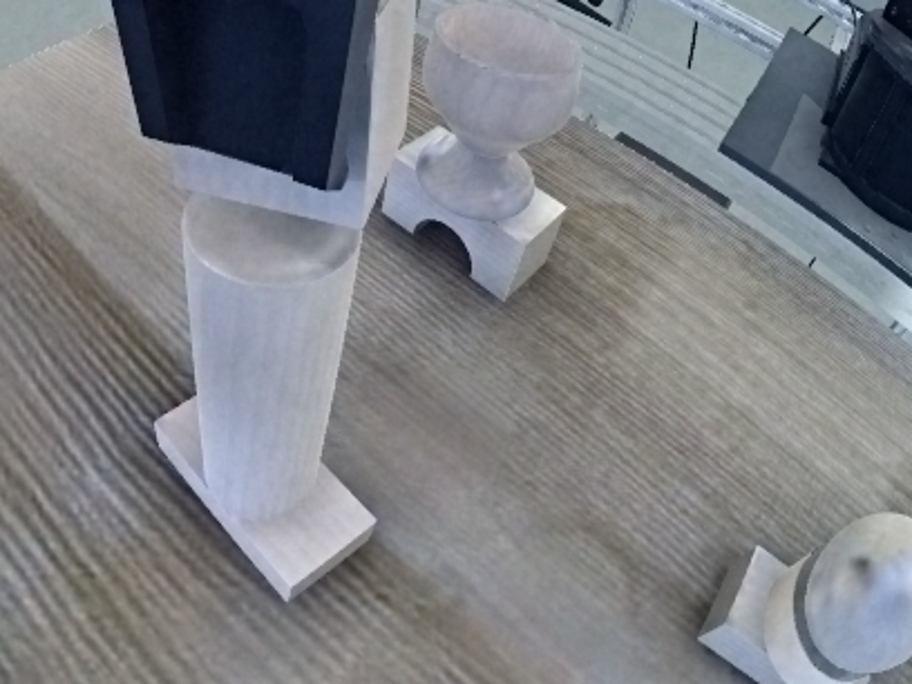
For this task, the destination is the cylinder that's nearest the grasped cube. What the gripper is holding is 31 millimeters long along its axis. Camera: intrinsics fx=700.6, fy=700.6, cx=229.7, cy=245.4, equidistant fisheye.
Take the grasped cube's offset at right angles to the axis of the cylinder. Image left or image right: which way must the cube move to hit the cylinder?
Image left
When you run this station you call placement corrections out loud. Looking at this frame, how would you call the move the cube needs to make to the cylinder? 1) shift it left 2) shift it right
1
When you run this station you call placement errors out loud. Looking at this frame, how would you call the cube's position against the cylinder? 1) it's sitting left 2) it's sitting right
2
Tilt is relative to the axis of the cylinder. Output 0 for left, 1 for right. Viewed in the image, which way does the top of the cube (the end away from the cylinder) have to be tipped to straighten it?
1
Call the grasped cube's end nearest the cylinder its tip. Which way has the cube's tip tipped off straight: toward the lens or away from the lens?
Toward the lens, by 5.1°.
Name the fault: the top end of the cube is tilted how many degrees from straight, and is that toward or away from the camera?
5.1 degrees away from the camera
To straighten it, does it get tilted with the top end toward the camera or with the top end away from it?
Top toward
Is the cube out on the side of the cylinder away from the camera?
Yes
